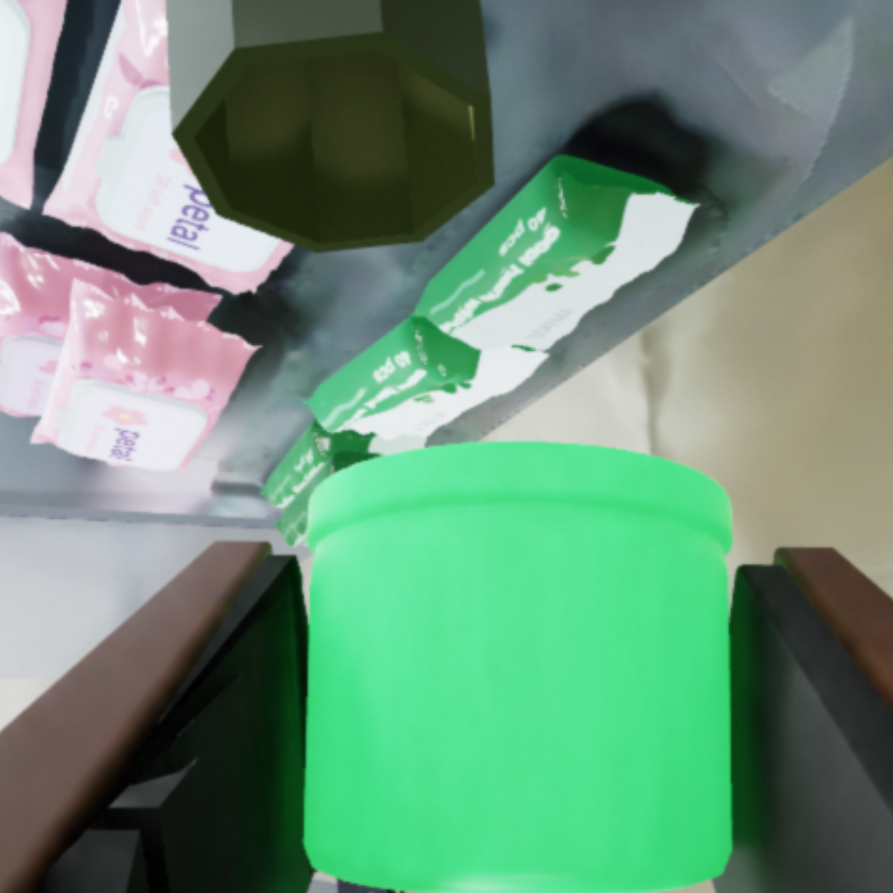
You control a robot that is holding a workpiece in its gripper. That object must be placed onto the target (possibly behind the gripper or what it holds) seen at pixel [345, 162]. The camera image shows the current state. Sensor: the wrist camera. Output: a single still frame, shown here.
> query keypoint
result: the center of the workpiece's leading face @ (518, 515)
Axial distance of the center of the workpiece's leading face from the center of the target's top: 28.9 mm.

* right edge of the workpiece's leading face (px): (722, 518)
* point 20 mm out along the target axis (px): (365, 407)
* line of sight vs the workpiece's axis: 73°
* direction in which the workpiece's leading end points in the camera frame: [0.01, -0.98, 0.18]
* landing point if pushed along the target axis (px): (478, 163)
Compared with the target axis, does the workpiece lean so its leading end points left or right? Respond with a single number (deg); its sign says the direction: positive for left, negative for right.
-7
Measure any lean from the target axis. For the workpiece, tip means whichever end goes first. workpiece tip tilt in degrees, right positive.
7
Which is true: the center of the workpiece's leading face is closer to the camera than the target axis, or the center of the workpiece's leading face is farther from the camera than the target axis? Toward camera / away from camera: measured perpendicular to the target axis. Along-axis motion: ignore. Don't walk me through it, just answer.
farther
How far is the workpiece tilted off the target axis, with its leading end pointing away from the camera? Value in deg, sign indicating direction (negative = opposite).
1
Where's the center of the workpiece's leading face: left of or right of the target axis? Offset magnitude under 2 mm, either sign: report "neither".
right
